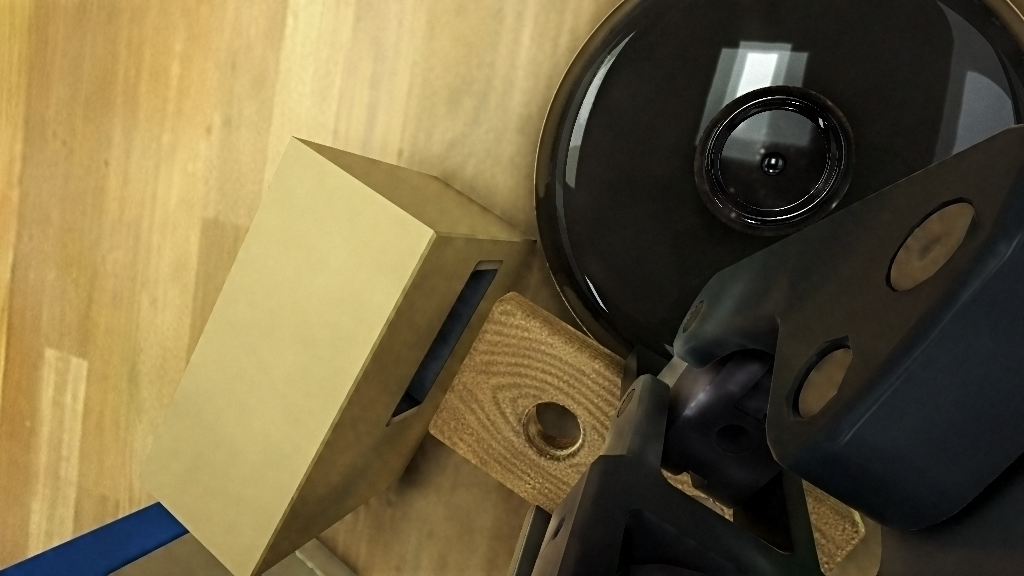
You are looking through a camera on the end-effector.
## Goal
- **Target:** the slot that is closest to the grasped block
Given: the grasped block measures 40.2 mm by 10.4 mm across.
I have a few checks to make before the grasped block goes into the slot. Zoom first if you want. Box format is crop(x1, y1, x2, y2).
crop(240, 170, 620, 550)
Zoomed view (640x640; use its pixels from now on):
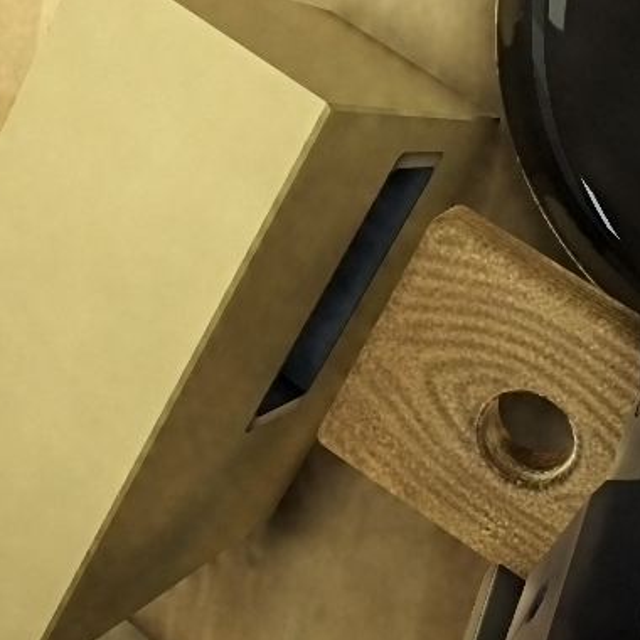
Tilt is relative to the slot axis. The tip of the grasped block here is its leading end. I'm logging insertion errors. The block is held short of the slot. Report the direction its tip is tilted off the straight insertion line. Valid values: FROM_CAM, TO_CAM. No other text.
TO_CAM
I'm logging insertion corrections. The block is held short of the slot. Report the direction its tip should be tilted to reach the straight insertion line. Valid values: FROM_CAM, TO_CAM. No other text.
FROM_CAM
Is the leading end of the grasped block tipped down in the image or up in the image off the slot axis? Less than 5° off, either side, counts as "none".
none
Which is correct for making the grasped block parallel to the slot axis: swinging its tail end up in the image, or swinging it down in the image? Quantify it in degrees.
down, 2.6°
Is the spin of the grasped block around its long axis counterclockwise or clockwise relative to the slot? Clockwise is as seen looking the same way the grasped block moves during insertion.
counterclockwise
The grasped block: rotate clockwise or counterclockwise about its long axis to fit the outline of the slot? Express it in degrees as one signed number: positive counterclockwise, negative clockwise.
-6.0
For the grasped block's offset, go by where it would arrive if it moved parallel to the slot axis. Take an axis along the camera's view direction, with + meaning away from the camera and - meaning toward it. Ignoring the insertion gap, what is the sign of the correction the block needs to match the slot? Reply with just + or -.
+
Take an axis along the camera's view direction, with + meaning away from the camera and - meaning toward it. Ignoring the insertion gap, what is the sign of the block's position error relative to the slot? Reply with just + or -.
-
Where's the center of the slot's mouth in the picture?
(345, 290)
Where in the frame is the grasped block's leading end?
(383, 321)
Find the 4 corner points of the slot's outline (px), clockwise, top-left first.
(394, 168), (435, 166), (304, 394), (253, 419)
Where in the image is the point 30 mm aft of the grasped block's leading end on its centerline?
(560, 437)
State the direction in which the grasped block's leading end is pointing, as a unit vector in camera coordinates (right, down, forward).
[-0.84, -0.52, 0.17]
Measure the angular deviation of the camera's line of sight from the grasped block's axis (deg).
80.7°
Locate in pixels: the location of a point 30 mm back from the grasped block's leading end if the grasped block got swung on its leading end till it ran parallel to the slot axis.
(555, 446)
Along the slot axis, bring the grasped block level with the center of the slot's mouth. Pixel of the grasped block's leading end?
(326, 279)
